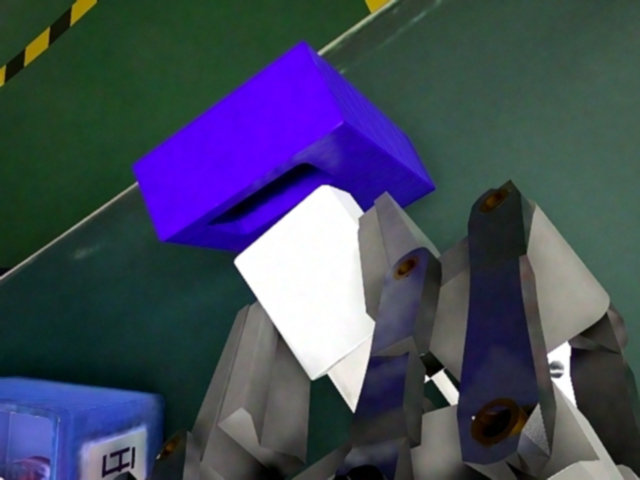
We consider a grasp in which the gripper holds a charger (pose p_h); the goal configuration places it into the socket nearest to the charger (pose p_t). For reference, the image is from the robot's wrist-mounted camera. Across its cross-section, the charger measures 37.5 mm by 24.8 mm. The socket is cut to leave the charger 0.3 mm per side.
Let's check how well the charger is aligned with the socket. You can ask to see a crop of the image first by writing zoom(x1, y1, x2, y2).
zoom(110, 60, 440, 390)
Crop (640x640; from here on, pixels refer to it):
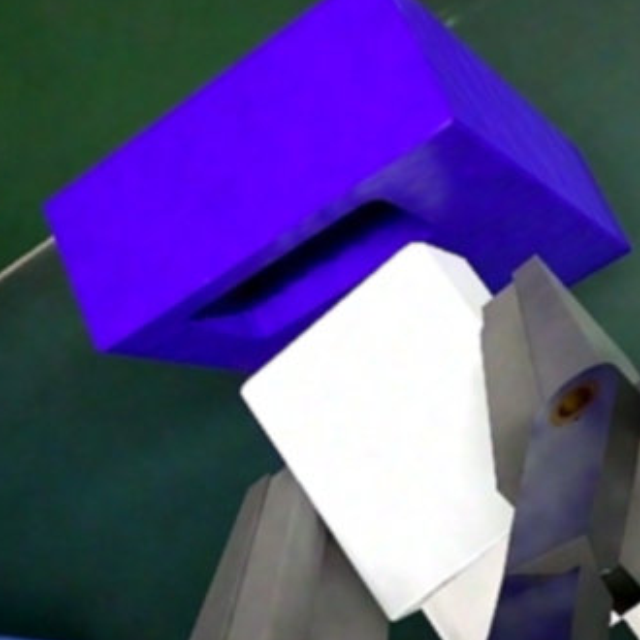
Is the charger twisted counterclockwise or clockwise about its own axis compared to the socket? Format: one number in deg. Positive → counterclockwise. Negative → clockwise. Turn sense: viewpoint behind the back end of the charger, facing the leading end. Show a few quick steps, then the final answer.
Across its leading end, its midline runs from (269, 392) to (441, 247)
Matched to the socket, that would run from (270, 392) to (440, 246)
So it's rolled about 1° clockwise
Answer: -1
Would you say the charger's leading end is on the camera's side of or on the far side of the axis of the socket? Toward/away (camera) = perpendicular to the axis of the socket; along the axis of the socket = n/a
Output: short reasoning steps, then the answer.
Leading end at (353, 321), socket at (314, 274)
Gap along the axis ≈ 9.2 mm
Pushed straight in, it lands at (331, 272)
Its miss has a component of 5.2 px away from the camera
Scale that way ≈ 2.24 px/mm
Offset = 5.2 / 2.24 = 2.3 mm
Answer: far side
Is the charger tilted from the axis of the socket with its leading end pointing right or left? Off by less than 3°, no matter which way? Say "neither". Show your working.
Leading end at (353, 321)
30 mm back along its center line: (461, 475)
If it were straight, that would be at (430, 492)
The difference has a component of 35.1 px right
At about 6.54 px/mm, that's 35.1 / 6.54 = 5.4 mm
Its back end leans asin(5.4 / 30) = 10° that way, so its leading end points left
Answer: left
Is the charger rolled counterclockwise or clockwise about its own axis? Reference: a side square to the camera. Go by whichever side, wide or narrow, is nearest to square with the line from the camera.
counterclockwise
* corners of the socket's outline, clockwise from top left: (177, 323), (375, 195), (443, 228), (263, 339)
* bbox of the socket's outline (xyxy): [177, 195, 443, 339]
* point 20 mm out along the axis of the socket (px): (363, 384)
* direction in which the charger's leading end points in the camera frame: [-0.56, -0.79, 0.25]
